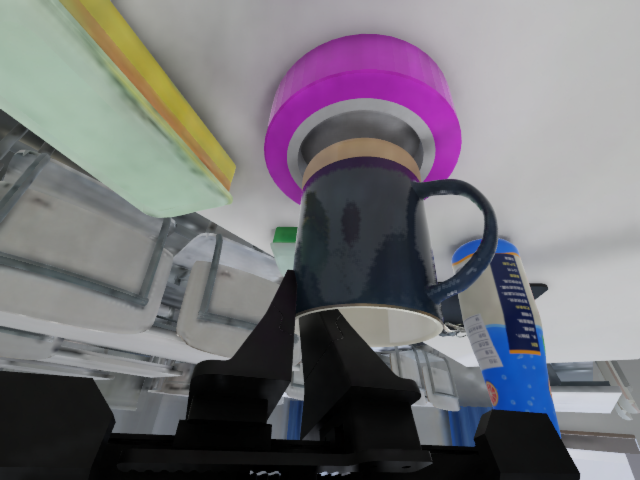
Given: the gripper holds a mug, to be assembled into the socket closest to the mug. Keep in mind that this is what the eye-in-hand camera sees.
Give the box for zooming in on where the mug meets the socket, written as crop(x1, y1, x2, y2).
crop(140, 0, 510, 370)
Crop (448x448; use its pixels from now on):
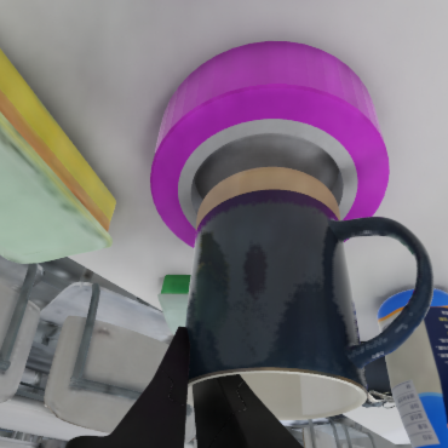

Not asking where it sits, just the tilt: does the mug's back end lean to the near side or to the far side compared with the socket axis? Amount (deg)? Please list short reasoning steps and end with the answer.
Leading end at x=266, y=217
50 mm back along its center line: x=268, y=293
If it were straight, that would be at x=267, y=292
The difference has a component of 0.7 px to the far side
At about 1.05 px/mm, that's 0.7 / 1.05 = 0.7 mm
Its back end leans asin(0.7 / 50) = 1° that way, so its leading end points to the near side
So: 1° to the far side

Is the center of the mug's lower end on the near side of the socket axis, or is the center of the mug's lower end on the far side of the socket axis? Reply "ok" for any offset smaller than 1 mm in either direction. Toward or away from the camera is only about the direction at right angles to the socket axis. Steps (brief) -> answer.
Leading end at x=266, y=217, socket at x=265, y=199
Gap along the axis ≈ 5.0 mm
Pushed straight in, it lands at x=266, y=211
Its miss has a component of 11.6 px to the far side
Scale that way ≈ 1.28 px/mm
Offset = 11.6 / 1.28 = 9.1 mm
So: far side

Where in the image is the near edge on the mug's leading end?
x=265, y=164

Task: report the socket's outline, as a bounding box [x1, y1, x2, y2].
[190, 133, 343, 246]

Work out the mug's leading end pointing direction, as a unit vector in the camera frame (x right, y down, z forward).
[0.05, -0.86, 0.51]
